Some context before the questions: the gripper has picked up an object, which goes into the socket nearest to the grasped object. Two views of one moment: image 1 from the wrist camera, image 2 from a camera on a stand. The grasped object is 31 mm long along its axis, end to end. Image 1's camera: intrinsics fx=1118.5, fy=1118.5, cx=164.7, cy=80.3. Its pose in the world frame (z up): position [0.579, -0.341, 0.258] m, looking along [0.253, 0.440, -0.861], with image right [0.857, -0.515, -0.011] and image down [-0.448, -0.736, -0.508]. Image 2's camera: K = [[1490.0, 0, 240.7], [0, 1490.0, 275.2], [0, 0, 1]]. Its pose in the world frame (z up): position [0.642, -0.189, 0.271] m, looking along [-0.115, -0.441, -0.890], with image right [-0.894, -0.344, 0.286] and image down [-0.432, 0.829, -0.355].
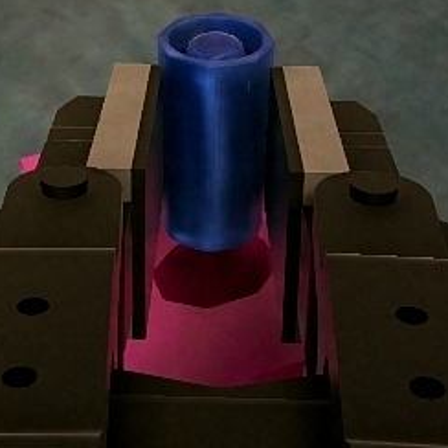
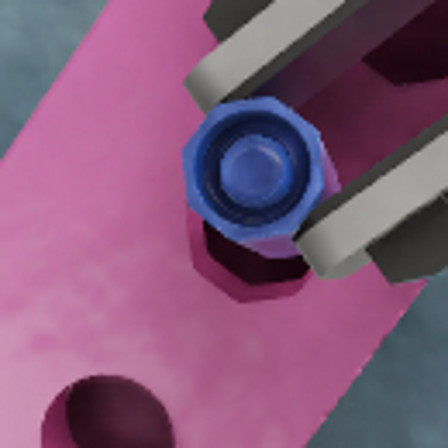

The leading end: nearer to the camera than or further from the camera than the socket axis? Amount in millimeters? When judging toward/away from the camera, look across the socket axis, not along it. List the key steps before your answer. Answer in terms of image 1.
Leading end at (211, 221), socket at (214, 268)
Gap along the axis ≈ 13.2 mm
Pushed straight in, it lands at (225, 292)
Its miss has a component of 25.5 px nearer to the camera
Scale that way ≈ 3.66 px/mm
Offset = 25.5 / 3.66 = 7.0 mm
=> 7.0 mm nearer
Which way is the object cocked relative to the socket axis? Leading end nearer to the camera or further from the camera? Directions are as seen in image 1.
further
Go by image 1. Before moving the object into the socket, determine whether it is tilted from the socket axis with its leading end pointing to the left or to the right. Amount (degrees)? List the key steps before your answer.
Leading end at (211, 221)
30 mm back along its center line: (216, 44)
If it were straight, that would be at (175, 41)
The difference has a component of 38.7 px to the right
At about 7.19 px/mm, that's 38.7 / 7.19 = 5.4 mm
Its back end leans asin(5.4 / 30) = 10° that way, so its leading end points to the left
=> 10 deg left
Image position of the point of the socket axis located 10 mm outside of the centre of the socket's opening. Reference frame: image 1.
(203, 216)
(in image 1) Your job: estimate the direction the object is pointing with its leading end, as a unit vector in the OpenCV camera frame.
[0.00, 0.87, 0.48]
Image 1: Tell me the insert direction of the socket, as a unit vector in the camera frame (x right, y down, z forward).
[0.19, 0.89, 0.41]
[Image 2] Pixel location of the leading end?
(283, 200)
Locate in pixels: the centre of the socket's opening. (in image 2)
(257, 231)
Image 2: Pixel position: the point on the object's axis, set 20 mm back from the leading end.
(264, 180)
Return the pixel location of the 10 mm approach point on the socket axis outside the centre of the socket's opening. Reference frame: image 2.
(251, 239)
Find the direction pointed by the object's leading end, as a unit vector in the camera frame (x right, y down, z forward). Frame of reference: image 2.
[0.14, 0.07, 0.99]
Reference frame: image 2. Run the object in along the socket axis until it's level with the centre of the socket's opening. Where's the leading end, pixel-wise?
(289, 193)
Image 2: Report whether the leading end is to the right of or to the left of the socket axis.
right
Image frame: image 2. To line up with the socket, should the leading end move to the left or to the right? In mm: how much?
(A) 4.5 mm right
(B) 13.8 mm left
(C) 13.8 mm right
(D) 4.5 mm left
D
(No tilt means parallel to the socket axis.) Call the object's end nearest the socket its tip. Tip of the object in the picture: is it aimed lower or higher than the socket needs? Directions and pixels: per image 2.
lower
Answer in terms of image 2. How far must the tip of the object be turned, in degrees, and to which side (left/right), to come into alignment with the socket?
3 degrees, left
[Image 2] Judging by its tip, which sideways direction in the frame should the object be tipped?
Left
